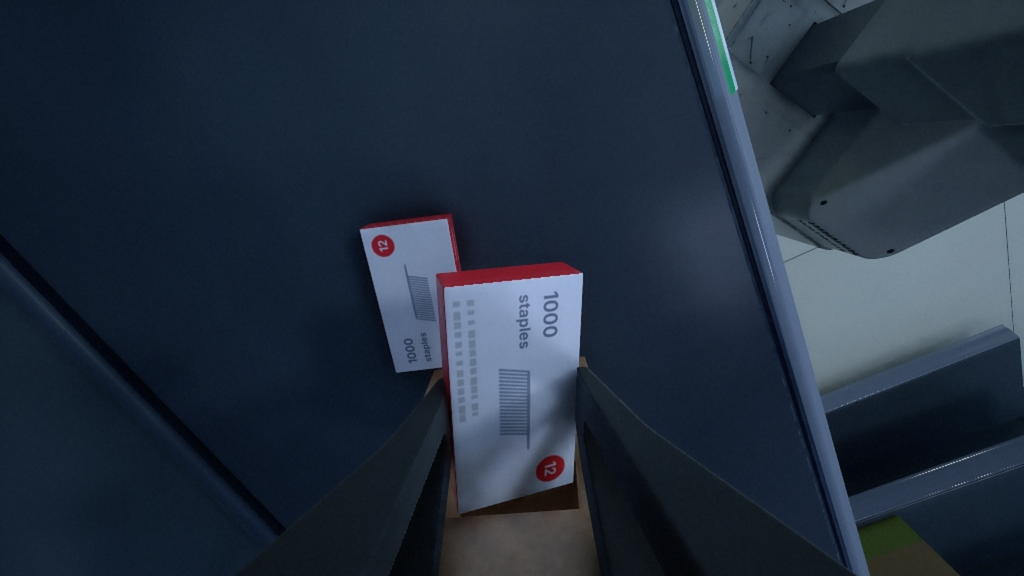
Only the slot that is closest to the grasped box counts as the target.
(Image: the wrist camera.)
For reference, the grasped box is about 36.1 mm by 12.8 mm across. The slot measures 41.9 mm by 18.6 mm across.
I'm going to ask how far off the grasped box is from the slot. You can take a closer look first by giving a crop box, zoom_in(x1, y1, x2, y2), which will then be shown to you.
zoom_in(390, 216, 750, 576)
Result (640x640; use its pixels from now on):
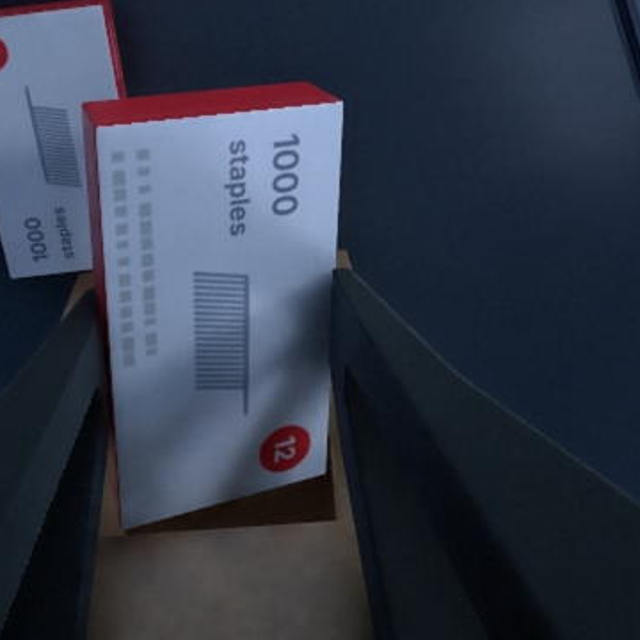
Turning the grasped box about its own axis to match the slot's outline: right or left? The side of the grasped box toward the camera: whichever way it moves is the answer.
Left
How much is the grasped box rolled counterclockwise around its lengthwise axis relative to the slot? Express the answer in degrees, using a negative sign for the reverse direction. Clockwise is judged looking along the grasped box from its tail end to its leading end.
20
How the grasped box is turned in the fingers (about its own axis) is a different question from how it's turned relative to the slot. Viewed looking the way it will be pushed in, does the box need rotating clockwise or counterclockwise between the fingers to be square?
clockwise
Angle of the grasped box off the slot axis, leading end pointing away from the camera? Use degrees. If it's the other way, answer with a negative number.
-1
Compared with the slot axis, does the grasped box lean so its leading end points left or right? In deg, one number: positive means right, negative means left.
-6
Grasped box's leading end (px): (216, 473)
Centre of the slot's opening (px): (217, 482)
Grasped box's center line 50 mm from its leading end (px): (213, 211)
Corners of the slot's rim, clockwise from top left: (108, 450), (329, 433), (344, 520), (89, 537)
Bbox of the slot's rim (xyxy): [89, 433, 344, 537]
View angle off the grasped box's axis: 46°
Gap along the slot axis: 2.1 mm
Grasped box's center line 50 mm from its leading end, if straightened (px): (178, 217)
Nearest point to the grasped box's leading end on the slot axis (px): (215, 473)
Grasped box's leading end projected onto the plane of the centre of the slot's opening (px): (217, 483)
